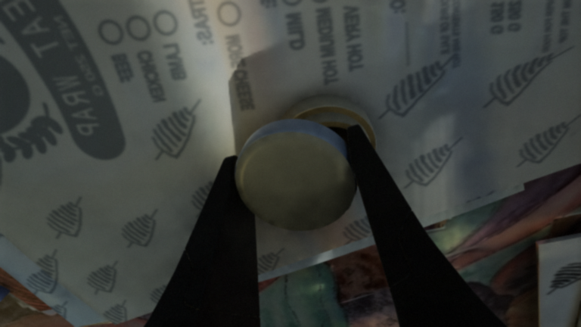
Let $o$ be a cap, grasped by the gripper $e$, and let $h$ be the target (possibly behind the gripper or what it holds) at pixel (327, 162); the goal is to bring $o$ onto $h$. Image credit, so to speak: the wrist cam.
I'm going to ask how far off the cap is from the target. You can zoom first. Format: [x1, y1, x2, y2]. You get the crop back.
[190, 0, 480, 290]
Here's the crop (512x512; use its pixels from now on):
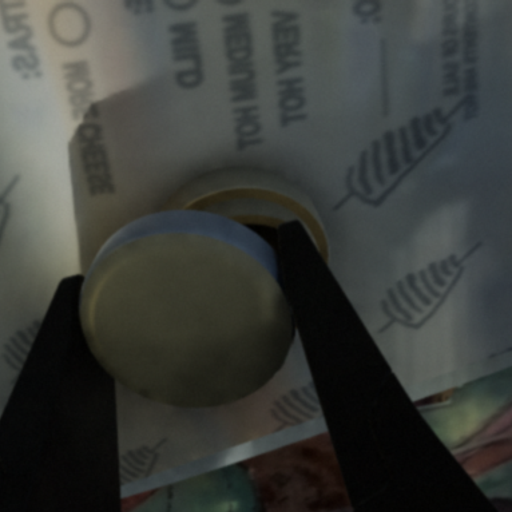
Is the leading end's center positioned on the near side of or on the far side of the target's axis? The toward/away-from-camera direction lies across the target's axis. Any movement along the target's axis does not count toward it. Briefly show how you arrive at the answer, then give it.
Leading end at [189, 303], target at [244, 286]
Gap along the axis ≈ 10.5 mm
Pushed straight on, it lands at [187, 272]
Its miss has a component of 21.9 px to the near side
Scale that way ≈ 4.01 px/mm
Offset = 21.9 / 4.01 = 5.5 mm
Answer: Near side
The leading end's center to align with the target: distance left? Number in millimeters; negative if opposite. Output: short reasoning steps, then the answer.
Leading end at [189, 303], target at [244, 286]
Gap along the axis ≈ 10.5 mm
Pushed straight on, it lands at [187, 272]
Its miss has a component of 54.1 px left
Scale that way ≈ 4.88 px/mm
Offset = 54.1 / 4.88 = 11.1 mm
Answer: -11.1
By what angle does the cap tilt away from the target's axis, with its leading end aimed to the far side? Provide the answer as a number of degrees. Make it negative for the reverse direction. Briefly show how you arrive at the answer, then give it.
Leading end at [189, 303]
10 mm back along its center line: [182, 334]
If it were straight, that would be at [192, 336]
The difference has a component of 3.3 px to the near side
At about 4.41 px/mm, that's 3.3 / 4.41 = 0.7 mm
Its rear end leans asin(0.7 / 10) = 4° that way, so its leading end points to the far side
Answer: 4
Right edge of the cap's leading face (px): [295, 297]
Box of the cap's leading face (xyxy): [89, 208, 295, 383]
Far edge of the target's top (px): [251, 347]
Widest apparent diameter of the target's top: 163 px
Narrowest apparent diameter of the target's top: 132 px
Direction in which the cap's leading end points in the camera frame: [0.14, -0.53, 0.84]
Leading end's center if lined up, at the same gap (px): [250, 317]
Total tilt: 10°
